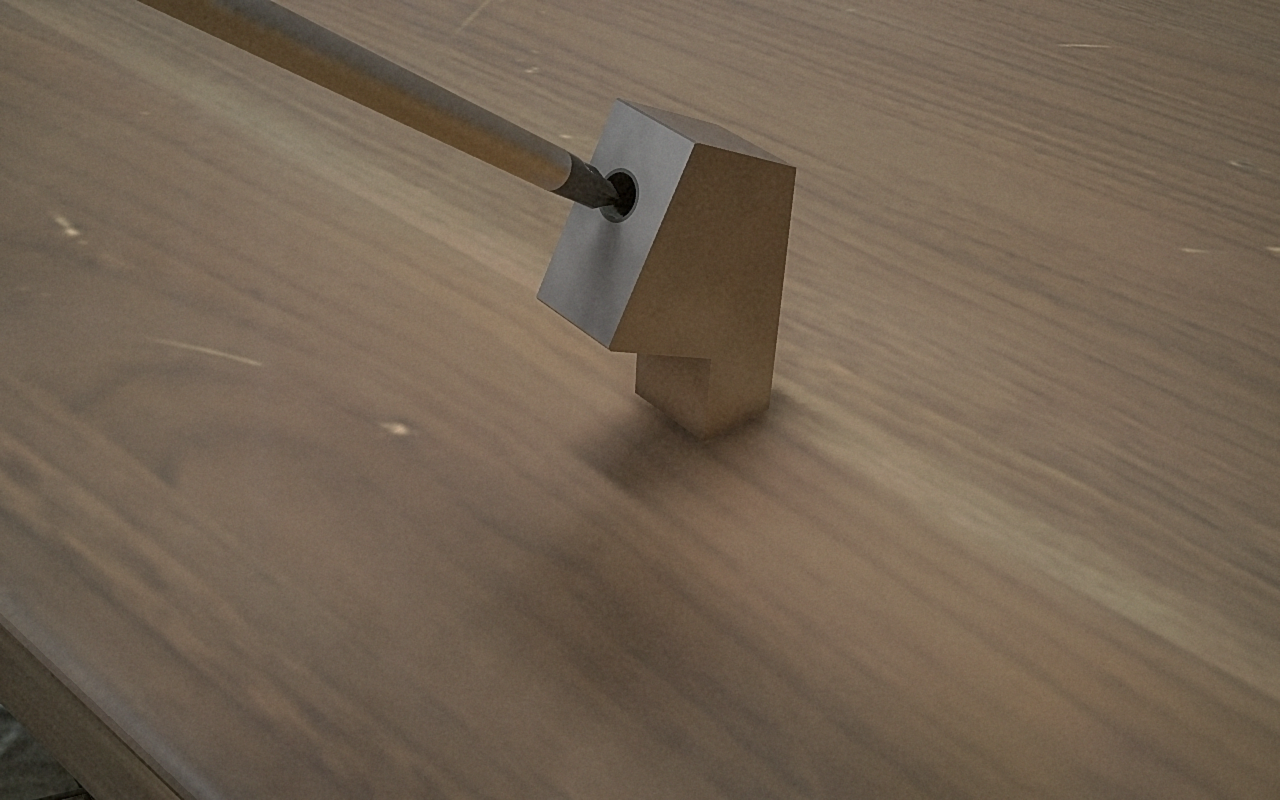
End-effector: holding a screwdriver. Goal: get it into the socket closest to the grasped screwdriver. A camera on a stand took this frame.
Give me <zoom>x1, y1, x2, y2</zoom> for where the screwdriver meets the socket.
<zoom>500, 120, 690, 310</zoom>
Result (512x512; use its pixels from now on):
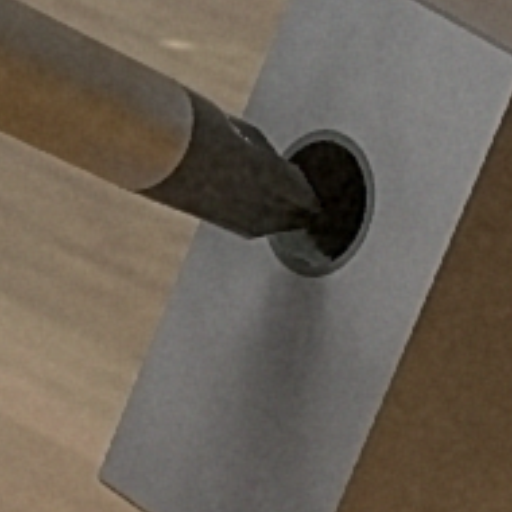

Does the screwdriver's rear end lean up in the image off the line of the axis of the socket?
yes

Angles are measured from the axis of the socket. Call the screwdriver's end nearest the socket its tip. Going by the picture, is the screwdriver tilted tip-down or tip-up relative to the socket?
tip-down

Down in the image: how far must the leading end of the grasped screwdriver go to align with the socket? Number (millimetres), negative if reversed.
-0.5

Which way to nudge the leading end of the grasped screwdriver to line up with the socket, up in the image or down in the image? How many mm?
0.5 mm up

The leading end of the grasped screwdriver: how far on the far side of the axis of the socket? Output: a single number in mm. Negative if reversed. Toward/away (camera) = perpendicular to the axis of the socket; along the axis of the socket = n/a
0.4

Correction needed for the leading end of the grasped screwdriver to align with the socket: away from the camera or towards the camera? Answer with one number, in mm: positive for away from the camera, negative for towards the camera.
-0.4

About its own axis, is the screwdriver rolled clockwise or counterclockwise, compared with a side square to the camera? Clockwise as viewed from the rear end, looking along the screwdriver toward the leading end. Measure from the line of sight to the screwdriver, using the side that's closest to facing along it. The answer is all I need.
clockwise

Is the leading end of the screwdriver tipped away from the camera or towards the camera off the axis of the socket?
away

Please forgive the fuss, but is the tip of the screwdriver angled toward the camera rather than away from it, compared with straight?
No

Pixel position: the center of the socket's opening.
[318, 203]

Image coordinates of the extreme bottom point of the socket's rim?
[306, 267]

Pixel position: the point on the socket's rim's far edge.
[271, 194]

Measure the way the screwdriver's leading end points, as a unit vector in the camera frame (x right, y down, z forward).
[0.57, 0.17, 0.80]

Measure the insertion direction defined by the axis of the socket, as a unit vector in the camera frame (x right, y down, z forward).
[0.65, 0.02, 0.76]

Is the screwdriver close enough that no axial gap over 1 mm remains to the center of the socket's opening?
yes

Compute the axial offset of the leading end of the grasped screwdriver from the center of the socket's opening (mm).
0.2

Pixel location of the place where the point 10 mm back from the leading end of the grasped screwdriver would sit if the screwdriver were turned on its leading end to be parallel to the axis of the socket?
[178, 186]

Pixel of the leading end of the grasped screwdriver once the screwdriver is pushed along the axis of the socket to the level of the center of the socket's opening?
[311, 212]

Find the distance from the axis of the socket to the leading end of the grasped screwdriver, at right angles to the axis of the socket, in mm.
0.6
